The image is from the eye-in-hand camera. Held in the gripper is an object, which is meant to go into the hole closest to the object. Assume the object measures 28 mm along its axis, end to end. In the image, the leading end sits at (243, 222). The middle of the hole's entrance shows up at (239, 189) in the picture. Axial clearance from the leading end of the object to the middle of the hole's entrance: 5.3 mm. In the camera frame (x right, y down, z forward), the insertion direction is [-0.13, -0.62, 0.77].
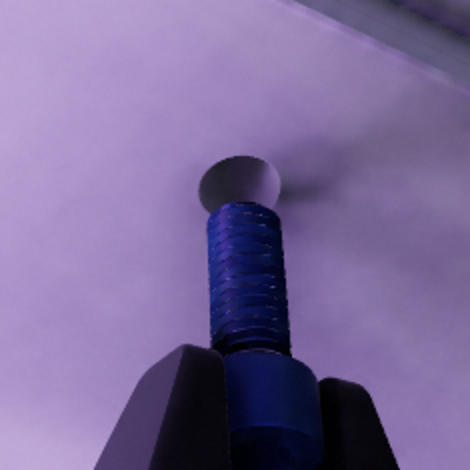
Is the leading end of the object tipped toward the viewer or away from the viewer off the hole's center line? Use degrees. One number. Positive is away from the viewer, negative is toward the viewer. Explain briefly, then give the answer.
If it were straight, the object would be seen about 39° from end-on
It's seen about 51° from end-on
Its rear end leans 51 - 39 = 12° away from the viewer, so its leading end points toward the viewer
Answer: -12
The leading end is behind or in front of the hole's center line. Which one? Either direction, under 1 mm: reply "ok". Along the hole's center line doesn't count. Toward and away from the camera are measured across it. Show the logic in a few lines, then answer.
Leading end at (243, 222), hole at (239, 189)
Gap along the axis ≈ 5.3 mm
Pushed straight in, it lands at (237, 193)
Its miss has a component of 3.2 px away from the viewer
Scale that way ≈ 7.05 px/mm
Offset = 3.2 / 7.05 = 0.5 mm
Answer: ok
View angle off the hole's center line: 38°
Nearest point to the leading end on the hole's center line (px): (245, 218)
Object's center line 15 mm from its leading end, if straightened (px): (262, 317)
